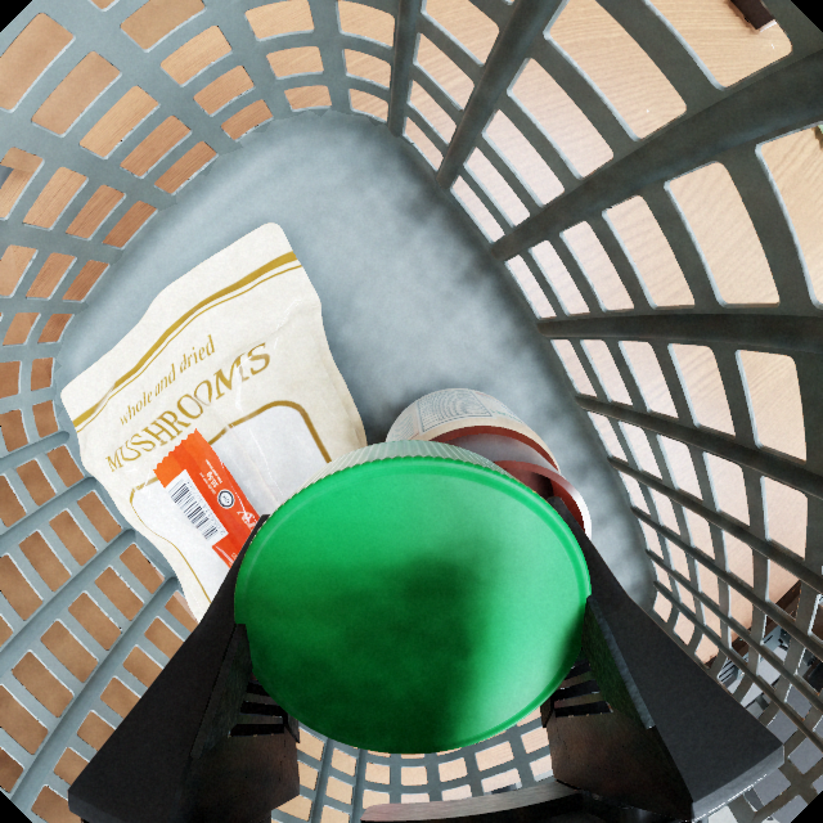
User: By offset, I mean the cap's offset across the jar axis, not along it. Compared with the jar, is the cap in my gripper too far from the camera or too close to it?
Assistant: It's too close to the camera.
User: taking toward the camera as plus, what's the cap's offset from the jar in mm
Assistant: +8.1 mm
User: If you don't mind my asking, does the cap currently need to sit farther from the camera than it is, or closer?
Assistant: farther
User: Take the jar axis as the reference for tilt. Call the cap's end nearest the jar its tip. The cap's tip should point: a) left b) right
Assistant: b
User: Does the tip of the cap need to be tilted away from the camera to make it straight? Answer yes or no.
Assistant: no
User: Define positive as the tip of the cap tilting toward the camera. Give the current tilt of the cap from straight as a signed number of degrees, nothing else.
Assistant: -13.0
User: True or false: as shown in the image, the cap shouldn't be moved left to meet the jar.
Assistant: True
